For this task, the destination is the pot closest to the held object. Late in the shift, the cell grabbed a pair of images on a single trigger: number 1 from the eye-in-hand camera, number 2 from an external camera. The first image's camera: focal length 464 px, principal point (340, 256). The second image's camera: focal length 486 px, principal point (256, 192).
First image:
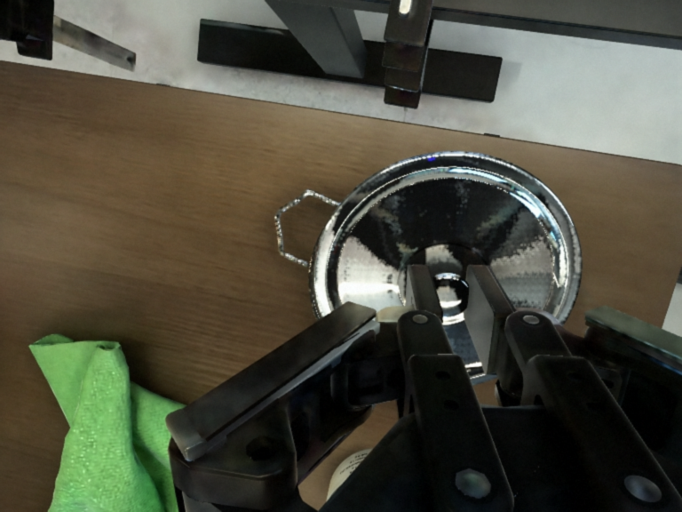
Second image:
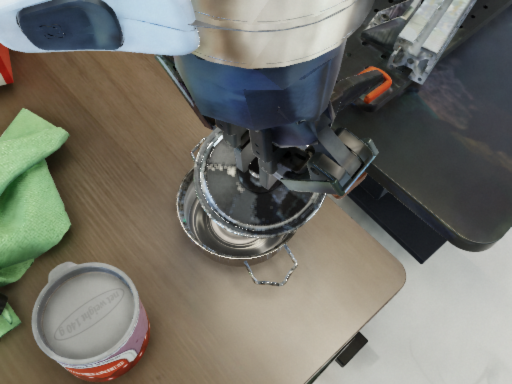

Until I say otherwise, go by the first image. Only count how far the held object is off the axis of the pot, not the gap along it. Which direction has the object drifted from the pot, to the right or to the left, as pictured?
It has drifted to the right.

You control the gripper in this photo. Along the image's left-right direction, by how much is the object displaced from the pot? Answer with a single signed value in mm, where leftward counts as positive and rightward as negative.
-9.5 mm

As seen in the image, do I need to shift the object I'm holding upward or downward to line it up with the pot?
downward

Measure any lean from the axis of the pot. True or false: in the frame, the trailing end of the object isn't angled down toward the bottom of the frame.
False

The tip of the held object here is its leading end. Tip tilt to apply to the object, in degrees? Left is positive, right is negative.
-2°
